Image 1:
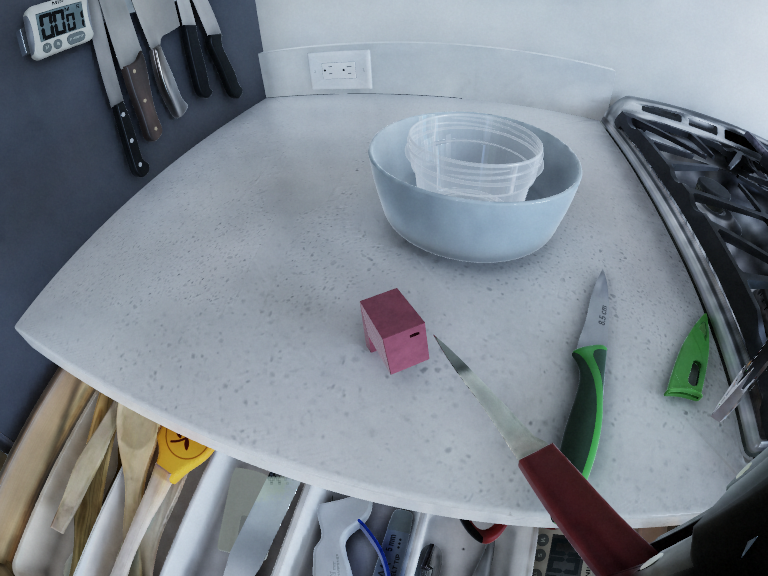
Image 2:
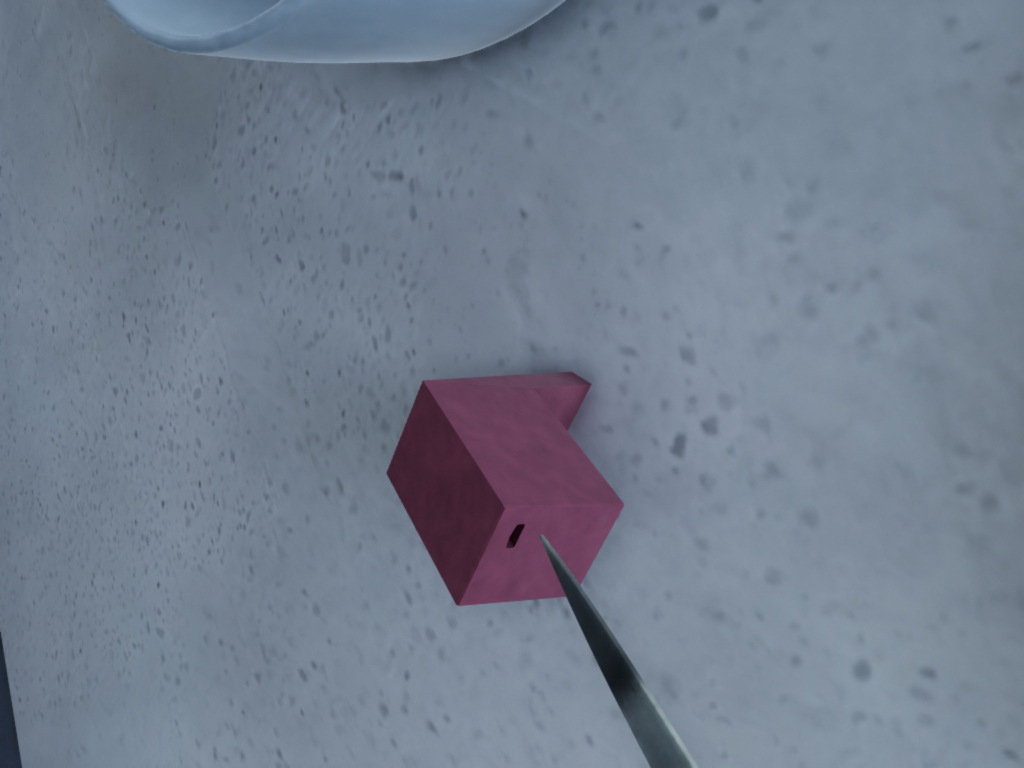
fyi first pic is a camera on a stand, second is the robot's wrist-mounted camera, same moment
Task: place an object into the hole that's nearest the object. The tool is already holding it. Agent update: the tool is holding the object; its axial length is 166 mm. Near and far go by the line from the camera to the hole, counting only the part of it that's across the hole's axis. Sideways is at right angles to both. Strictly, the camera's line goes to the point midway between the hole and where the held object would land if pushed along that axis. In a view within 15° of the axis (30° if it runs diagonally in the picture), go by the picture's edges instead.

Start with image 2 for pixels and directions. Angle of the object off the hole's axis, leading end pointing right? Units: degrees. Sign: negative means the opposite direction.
4
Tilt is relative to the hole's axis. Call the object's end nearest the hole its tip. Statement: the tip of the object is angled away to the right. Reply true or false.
true
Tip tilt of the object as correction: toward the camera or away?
As correction, the tip should be tilted 3° toward the camera.
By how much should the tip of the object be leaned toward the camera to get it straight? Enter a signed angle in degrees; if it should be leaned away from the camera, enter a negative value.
3°
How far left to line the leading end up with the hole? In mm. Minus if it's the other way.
4
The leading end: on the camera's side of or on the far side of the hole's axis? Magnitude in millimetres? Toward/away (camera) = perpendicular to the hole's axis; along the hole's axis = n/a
6 mm to the camera's side
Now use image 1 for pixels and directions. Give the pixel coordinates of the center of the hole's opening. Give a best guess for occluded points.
(414, 334)
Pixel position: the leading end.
(433, 334)
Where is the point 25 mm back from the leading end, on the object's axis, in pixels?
(458, 364)
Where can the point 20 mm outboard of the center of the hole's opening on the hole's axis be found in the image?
(433, 359)
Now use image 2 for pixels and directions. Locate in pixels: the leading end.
(541, 534)
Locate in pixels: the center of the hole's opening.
(514, 536)
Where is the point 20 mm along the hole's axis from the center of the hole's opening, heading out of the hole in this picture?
(572, 627)
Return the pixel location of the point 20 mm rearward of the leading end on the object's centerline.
(595, 633)
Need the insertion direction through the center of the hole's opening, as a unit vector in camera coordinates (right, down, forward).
[-0.43, -0.57, 0.70]
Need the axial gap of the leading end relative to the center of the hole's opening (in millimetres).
7
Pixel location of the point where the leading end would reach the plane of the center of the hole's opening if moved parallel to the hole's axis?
(521, 504)
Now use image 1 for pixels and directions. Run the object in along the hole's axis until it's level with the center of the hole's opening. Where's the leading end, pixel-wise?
(426, 326)
